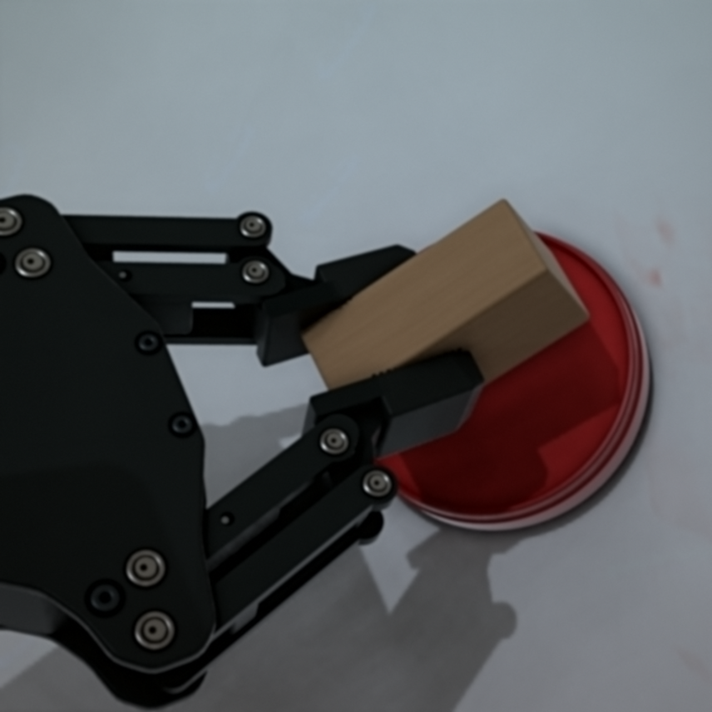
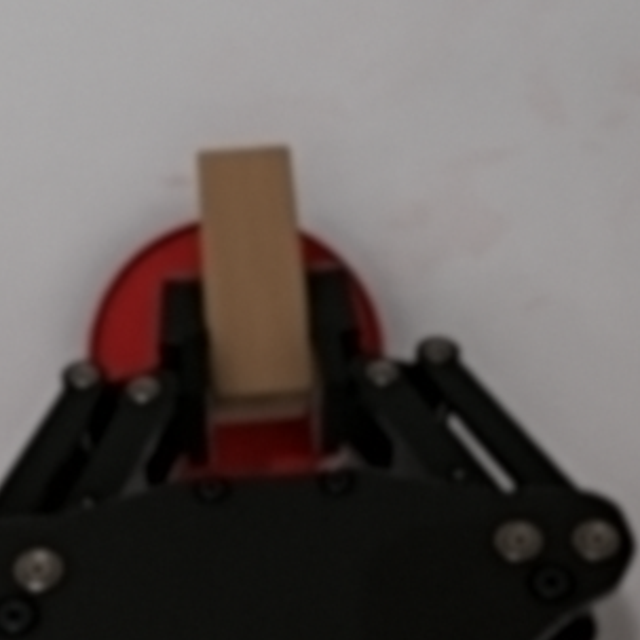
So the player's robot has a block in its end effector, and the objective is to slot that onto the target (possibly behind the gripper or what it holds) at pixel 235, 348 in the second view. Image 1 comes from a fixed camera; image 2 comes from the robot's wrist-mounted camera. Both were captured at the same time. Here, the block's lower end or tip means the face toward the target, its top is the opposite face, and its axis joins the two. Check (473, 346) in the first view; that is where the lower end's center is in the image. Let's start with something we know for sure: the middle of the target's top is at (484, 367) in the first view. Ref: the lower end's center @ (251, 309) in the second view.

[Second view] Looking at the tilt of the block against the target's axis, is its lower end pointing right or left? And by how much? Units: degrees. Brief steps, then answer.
Lower end at (251, 309)
20 mm back along its center line: (252, 280)
If it were straight, that would be at (252, 275)
The difference has a component of 0.3 px right
At about 5.65 px/mm, that's 0.3 / 5.65 = 0.1 mm
Its top leans asin(0.1 / 20) = 0° that way
Final answer: 0°
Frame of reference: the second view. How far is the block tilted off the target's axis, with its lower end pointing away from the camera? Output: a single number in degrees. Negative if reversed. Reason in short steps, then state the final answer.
Lower end at (251, 309)
20 mm back along its center line: (252, 280)
If it were straight, that would be at (252, 275)
The difference has a component of 5.1 px towards the camera
At about 5.22 px/mm, that's 5.1 / 5.22 = 1.0 mm
Its top leans asin(1.0 / 20) = 3° that way, so its lower end points away from the camera
Final answer: 3
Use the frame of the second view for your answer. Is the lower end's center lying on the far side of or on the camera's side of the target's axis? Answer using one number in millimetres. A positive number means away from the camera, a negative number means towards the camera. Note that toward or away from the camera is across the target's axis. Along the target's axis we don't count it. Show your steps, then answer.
The second view: lower end at (251, 309), target at (235, 348)
The first view: lower end at (473, 346), target at (484, 367)
Let g be the gap along the axis, d the offset away from the second view's camera, and s the offset to the right in the second view
s ≈ 3.1 mm
In the second view it looks 7.7 mm out along the axis: 0.27 g + 0.96 d - 0.03 s = 7.7
In the first view it looks 4.3 mm out along the axis: 0.4 g - 0.3 d - 0.87 s = 4.3
Solving: g = 19.5 mm, d = 2.6 mm
Final answer: 2.6
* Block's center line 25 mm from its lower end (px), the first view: (427, 309)
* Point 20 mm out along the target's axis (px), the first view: (455, 339)
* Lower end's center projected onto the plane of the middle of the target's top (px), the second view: (250, 336)
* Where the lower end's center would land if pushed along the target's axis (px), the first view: (501, 374)
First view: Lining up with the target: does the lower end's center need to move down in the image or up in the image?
Up
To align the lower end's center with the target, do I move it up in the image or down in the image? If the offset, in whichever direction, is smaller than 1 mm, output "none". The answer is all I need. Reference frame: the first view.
Up
